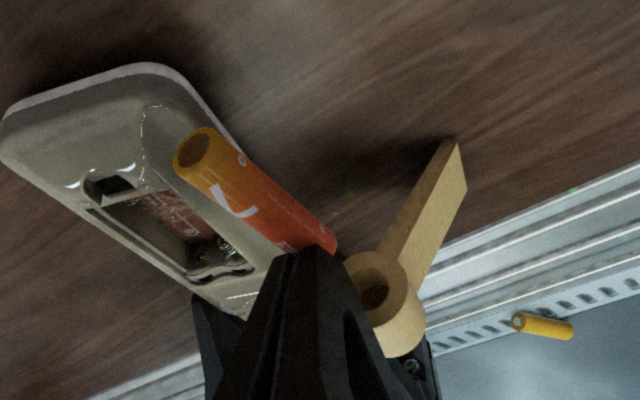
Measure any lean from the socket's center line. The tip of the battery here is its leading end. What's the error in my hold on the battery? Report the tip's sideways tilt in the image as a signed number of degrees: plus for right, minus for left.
12°
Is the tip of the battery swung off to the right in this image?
Yes.
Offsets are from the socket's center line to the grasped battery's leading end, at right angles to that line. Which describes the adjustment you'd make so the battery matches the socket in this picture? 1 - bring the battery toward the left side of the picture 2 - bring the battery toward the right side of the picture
2
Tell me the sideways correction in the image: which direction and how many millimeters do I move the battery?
Right, 3.7 mm
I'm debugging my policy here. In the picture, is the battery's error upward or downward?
Downward
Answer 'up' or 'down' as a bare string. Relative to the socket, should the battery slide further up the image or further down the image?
up
